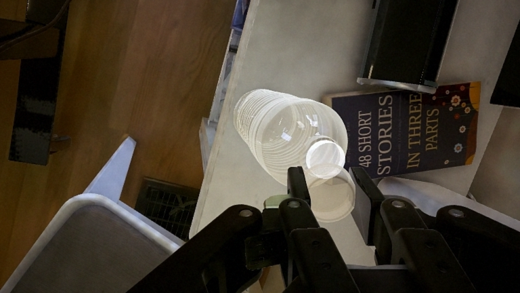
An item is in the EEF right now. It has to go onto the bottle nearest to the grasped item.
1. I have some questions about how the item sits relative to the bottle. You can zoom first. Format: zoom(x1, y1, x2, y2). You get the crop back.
zoom(270, 130, 390, 250)
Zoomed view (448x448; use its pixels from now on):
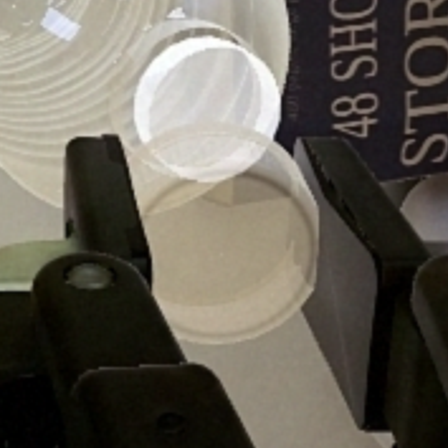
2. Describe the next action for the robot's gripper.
Swing the item's back end 12° right and 5° toward the top of the picture, pivoting on its leading end. Shift the item 11 mm right and 7 mm toward the top of the picture. Then guide it straight on.
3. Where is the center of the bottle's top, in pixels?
(215, 115)
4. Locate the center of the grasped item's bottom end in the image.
(205, 216)
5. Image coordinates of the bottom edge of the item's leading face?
(199, 307)
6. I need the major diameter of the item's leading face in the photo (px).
208 px
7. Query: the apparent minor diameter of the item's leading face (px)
184 px
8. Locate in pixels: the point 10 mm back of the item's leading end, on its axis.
(219, 250)
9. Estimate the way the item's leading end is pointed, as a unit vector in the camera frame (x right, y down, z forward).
[0.01, -0.32, 0.95]
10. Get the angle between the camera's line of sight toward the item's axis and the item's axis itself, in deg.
28°
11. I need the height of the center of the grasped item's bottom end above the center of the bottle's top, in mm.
23 mm
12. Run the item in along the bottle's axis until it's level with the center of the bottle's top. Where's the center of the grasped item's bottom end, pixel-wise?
(146, 163)
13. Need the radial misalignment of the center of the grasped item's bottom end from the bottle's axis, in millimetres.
13 mm
